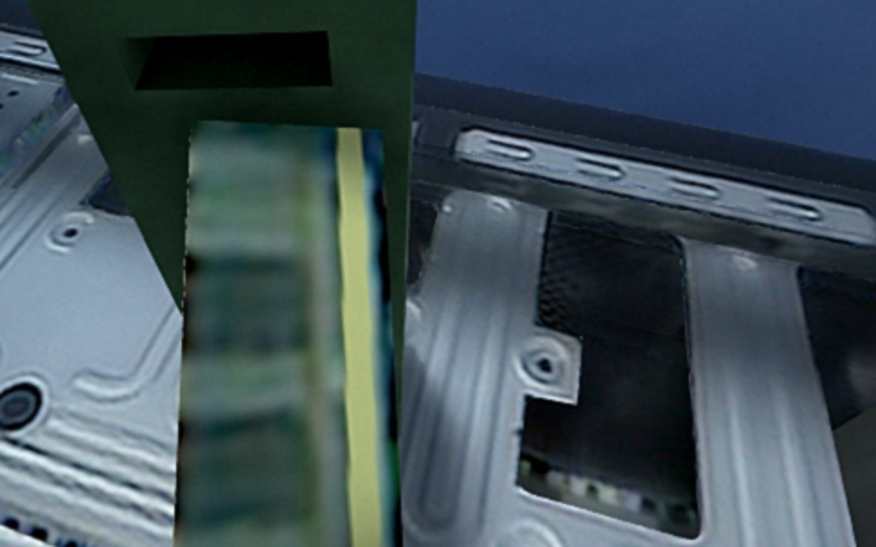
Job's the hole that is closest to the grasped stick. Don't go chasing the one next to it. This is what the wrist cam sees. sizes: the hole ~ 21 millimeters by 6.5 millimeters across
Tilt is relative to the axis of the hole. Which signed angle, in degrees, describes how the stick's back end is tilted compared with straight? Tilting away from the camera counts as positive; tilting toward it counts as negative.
+24°
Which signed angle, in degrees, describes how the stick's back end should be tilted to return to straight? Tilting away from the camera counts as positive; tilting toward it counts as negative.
-24°
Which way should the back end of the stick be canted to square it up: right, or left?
It should be canted left.
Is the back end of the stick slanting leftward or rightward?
It slants rightward.
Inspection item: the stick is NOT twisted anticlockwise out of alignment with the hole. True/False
True
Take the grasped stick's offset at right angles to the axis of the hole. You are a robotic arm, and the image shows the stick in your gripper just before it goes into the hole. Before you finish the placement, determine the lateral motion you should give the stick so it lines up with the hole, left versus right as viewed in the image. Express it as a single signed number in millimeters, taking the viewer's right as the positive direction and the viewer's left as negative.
-7 mm
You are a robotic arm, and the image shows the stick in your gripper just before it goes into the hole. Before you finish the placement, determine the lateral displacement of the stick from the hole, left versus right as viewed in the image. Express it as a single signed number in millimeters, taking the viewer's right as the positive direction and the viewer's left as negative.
+7 mm
